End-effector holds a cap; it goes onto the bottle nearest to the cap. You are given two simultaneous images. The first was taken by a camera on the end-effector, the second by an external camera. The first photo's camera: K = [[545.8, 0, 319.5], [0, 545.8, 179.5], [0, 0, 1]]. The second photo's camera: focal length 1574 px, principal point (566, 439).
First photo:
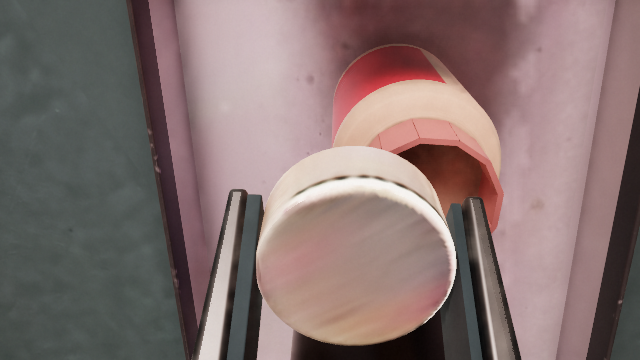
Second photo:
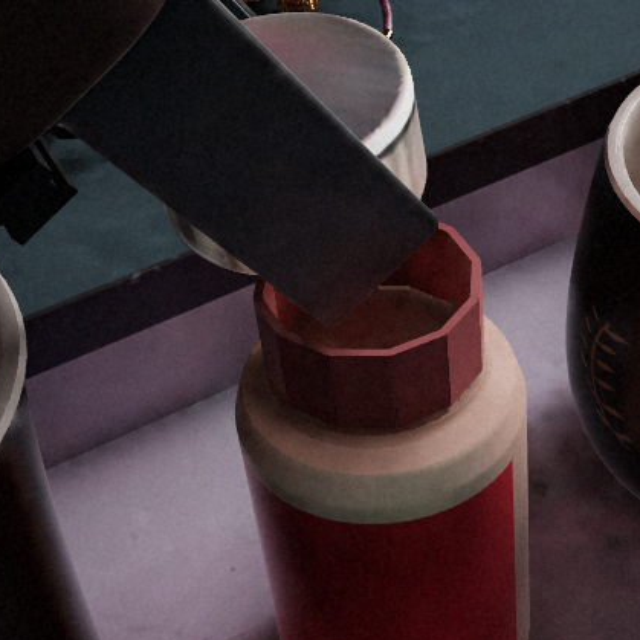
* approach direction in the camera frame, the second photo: [-0.01, 0.69, 0.72]
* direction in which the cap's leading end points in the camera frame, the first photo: [0.02, -0.48, 0.88]
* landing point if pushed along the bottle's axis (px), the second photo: (302, 218)
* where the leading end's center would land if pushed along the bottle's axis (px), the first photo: (351, 211)
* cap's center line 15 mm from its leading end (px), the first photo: (354, 263)
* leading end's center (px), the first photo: (352, 223)
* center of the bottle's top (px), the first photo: (429, 206)
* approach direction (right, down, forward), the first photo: [0.03, -0.40, 0.92]
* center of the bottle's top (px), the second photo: (368, 279)
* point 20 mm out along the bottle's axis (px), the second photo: (356, 173)
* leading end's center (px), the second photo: (298, 188)
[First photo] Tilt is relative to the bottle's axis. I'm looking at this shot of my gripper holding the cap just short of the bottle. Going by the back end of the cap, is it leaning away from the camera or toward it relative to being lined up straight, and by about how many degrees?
Away from the camera, 5.5°
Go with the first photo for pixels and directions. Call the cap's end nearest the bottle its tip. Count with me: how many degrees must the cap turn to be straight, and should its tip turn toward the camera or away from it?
5.5 degrees, away from the camera.
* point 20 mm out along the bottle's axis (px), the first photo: (444, 249)
